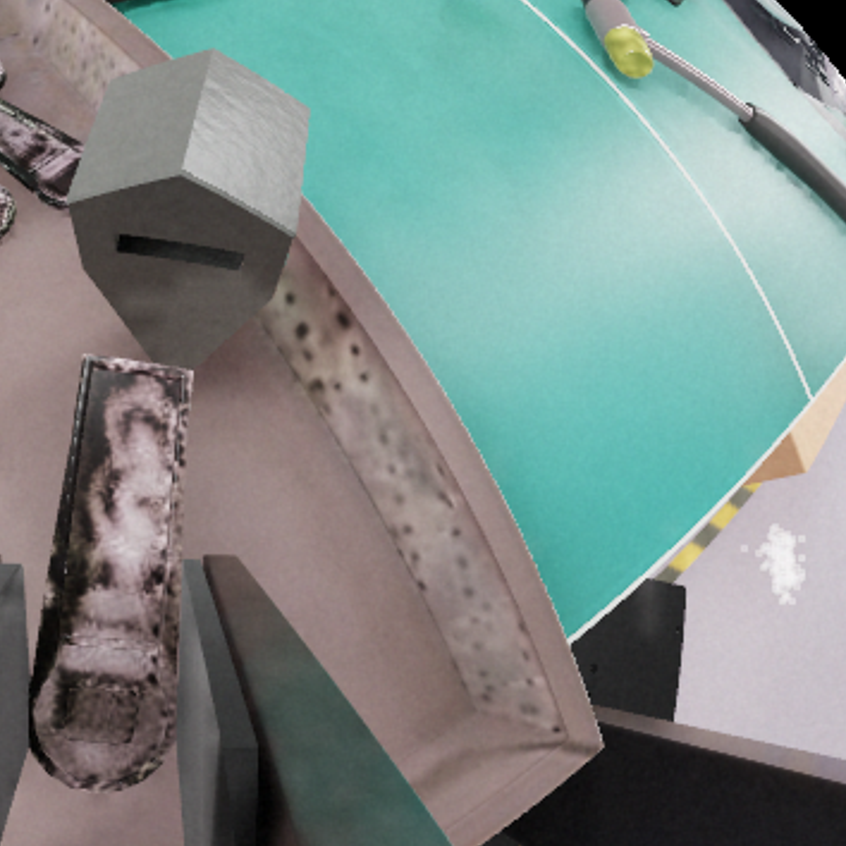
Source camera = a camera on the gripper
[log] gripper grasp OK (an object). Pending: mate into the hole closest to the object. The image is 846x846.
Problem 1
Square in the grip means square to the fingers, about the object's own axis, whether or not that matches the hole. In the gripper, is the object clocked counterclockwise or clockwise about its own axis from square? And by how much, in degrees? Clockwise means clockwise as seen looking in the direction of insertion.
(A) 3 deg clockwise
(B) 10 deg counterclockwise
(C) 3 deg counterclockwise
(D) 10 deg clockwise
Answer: D
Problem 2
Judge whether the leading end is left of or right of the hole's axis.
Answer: Left
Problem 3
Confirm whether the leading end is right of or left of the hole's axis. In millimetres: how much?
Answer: Left, 1.9 mm
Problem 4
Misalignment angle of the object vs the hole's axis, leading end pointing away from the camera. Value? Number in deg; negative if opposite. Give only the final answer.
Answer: 0
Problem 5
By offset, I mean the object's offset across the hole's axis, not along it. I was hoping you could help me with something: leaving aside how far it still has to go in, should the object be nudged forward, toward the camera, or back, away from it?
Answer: forward
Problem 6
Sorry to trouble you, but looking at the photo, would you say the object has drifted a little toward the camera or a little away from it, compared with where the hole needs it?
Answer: away
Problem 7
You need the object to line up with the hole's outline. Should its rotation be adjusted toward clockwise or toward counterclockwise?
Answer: It should be adjusted toward counterclockwise.
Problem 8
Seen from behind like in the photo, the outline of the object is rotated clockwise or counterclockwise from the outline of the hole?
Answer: clockwise
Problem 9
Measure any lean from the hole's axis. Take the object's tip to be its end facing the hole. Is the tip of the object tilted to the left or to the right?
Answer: The tip is tilted to the left.
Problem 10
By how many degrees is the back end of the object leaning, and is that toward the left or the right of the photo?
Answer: 5°, toward the right.
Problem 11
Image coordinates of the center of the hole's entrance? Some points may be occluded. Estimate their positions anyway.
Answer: [178, 251]
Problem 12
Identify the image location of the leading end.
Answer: [137, 364]
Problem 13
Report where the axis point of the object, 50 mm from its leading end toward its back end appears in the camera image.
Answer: [99, 746]
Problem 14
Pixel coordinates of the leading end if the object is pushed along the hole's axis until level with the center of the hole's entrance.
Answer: [156, 279]
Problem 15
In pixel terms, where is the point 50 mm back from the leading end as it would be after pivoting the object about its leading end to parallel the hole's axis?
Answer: [63, 742]
